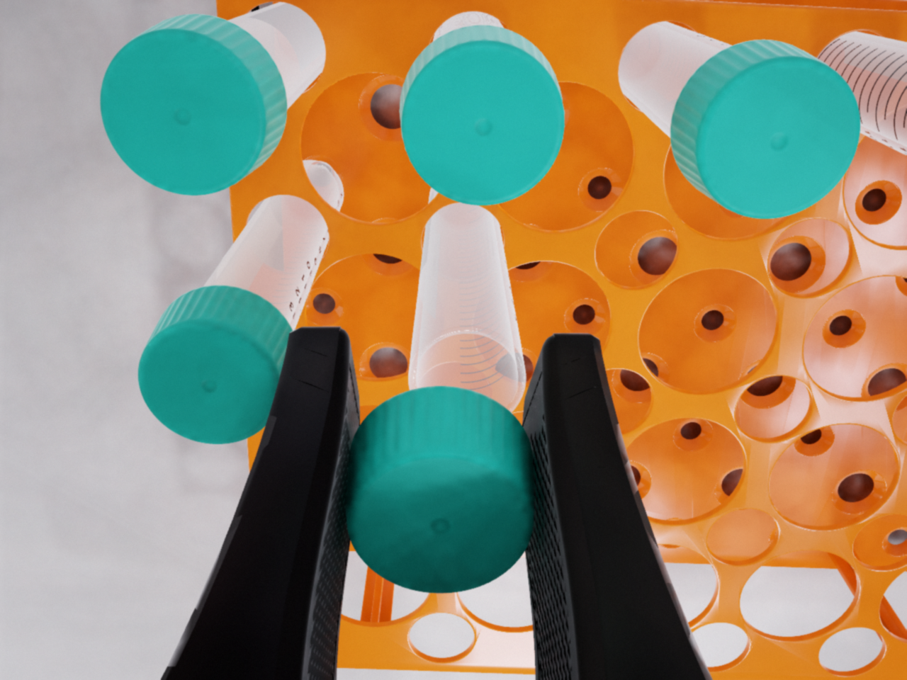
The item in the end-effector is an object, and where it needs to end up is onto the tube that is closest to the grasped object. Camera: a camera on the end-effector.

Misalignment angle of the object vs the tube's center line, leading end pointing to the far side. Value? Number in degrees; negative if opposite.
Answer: -3.2

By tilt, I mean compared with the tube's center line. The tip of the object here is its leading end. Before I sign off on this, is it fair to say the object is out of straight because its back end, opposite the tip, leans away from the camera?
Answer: Yes

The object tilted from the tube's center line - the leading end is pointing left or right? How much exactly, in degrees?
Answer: 0.3° left

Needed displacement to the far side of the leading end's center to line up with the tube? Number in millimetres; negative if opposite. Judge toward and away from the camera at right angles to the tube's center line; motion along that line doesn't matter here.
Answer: 0.4

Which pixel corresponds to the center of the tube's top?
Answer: [467, 380]

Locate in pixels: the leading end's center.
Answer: [441, 462]

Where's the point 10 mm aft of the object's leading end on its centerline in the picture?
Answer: [440, 519]

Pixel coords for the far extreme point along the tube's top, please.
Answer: [466, 431]

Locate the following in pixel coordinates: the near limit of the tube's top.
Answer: [467, 325]

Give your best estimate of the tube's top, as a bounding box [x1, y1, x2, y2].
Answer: [407, 327, 525, 430]

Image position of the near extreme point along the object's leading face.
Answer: [440, 384]

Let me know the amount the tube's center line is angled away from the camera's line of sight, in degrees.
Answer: 28.2

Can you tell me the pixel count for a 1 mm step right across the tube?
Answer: 7.2

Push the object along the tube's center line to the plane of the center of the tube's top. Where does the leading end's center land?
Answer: [443, 377]

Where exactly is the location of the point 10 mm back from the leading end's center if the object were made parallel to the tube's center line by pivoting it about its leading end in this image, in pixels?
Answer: [439, 515]
